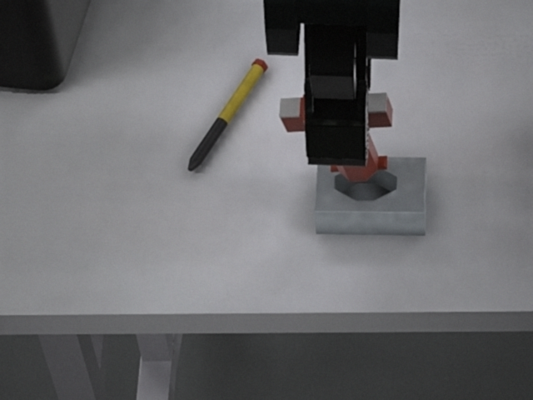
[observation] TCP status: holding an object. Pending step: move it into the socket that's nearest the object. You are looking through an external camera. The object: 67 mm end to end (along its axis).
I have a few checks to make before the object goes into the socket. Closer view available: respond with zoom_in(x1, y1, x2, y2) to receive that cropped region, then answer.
zoom_in(270, 110, 410, 250)
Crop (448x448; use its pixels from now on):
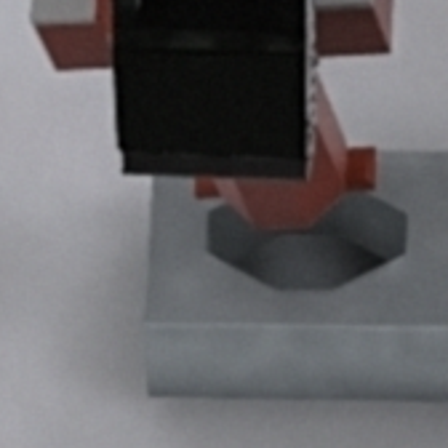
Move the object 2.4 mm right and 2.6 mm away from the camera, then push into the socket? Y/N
No. That move goes the wrong way. Swing the object's tail end 10 deg right and 11 deg away from the camera, pivoting on its bottom. Move the object 2.4 mm right and 2.6 mm toward the camera. Then guide it straight in.
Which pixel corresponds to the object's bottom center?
x=288, y=178
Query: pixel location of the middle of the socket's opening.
x=306, y=232
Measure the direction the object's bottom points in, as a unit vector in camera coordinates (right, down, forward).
[0.24, 0.42, 0.87]
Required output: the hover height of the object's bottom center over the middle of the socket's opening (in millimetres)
10.9 mm
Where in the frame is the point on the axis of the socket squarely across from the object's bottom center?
x=303, y=190
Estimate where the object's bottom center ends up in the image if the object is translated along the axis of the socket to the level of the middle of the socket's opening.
x=290, y=221
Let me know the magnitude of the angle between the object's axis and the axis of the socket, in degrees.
15 deg
